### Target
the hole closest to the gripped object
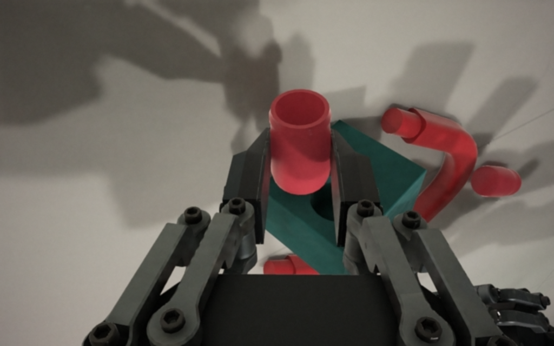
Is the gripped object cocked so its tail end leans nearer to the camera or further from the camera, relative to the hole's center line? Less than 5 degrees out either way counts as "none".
none
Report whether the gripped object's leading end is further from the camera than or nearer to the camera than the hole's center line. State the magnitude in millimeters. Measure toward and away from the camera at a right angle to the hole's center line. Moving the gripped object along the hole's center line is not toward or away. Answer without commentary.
0 mm
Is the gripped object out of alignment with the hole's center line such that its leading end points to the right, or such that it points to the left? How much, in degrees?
0 degrees
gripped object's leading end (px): [300, 174]
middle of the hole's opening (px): [338, 197]
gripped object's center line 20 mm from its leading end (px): [300, 145]
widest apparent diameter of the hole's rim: 58 px
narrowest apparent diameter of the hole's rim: 46 px
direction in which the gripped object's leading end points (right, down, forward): [0.05, 0.64, 0.77]
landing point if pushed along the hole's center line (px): [300, 195]
